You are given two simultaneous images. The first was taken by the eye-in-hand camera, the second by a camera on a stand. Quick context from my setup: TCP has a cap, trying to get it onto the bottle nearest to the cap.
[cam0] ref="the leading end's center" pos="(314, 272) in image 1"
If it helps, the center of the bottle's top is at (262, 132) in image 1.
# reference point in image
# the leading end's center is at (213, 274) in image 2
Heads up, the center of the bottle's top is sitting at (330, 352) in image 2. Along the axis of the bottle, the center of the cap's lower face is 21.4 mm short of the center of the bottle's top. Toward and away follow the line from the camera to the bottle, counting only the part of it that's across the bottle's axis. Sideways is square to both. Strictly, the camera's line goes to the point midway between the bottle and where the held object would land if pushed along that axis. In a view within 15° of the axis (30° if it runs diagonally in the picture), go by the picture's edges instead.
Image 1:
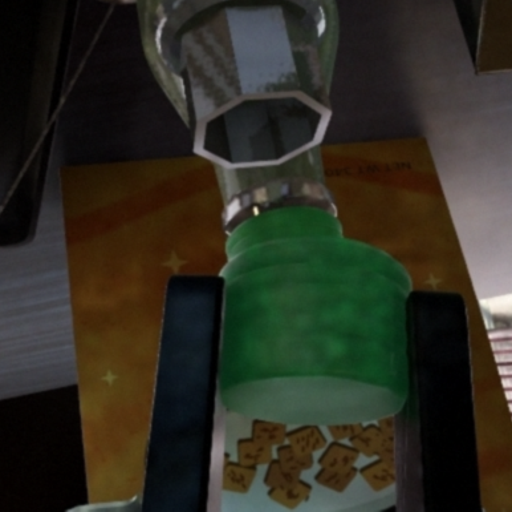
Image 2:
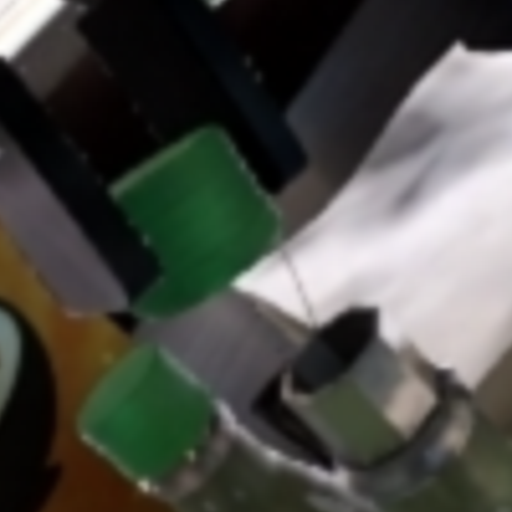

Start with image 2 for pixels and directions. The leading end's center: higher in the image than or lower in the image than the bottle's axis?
lower
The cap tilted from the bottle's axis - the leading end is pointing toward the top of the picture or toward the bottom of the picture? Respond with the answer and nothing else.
down
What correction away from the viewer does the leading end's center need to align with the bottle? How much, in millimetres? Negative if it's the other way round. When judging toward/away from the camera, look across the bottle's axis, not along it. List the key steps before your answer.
Image 2: leading end at (213, 274), bottle at (330, 352)
Image 1: leading end at (314, 272), bottle at (262, 132)
Let g be the gap along the axis, d the offset away from image 2's camera, and s the offset downward in image 2
s ≈ 4.2 mm
In image 2 it looks 19.7 mm out along the axis: 0.91 g + 0.42 d - 0.01 s = 19.7
In image 1 it looks 3.2 mm across the axis (right is positive): -0.55 d + 0.84 s = 3.2
Solving: g = 21.4 mm, d = 0.6 mm
=> -0.6
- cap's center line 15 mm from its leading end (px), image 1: (312, 379)
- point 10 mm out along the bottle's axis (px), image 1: (274, 193)
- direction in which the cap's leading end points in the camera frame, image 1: [0.03, -0.90, 0.43]
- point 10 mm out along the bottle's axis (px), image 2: (287, 307)
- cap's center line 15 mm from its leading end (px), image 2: (155, 188)
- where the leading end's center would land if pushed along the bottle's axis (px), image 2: (309, 370)
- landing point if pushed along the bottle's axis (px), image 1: (285, 137)
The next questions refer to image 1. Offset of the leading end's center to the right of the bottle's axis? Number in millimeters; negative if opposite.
3.1
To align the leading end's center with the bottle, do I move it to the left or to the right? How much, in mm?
left, 3.1 mm
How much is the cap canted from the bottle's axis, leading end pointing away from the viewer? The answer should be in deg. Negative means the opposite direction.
3
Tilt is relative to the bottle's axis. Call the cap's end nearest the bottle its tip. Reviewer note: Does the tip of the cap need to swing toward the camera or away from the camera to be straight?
The tip needs to swing 3° toward the camera.
